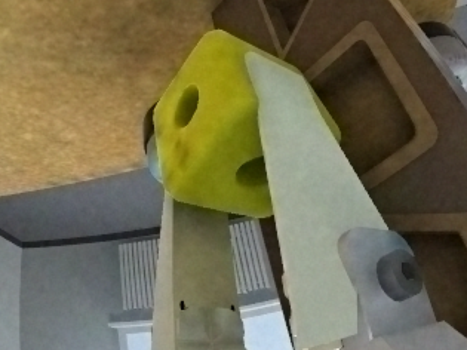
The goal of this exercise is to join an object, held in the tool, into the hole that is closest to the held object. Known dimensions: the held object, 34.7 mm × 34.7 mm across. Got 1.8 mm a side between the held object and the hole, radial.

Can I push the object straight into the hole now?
No. Tilt the object's back end 5° toward the camera, pivoting on its leading end. Turn it 11° clockwise, as seen from its back end. Move the object 11.6 mm up in the image and 8.9 mm toward the camera. Then push it straight in.
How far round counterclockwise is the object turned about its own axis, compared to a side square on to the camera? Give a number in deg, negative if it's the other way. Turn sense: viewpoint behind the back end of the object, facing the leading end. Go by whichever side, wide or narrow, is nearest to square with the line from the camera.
-32
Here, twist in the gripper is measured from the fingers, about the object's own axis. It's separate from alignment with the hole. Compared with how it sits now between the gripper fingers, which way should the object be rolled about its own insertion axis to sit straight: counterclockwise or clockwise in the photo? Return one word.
clockwise
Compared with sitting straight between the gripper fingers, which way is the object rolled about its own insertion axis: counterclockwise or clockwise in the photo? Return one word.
counterclockwise
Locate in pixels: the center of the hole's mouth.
[339, 120]
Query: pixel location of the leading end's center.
[287, 142]
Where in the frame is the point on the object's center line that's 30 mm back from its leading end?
[201, 112]
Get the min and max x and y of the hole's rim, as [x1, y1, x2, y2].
[278, 35, 419, 207]
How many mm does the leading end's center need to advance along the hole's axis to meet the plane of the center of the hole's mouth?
8.3 mm
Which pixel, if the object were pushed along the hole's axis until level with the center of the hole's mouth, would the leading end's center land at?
[305, 148]
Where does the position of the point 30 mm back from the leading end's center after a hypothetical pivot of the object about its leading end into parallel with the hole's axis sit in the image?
[205, 115]
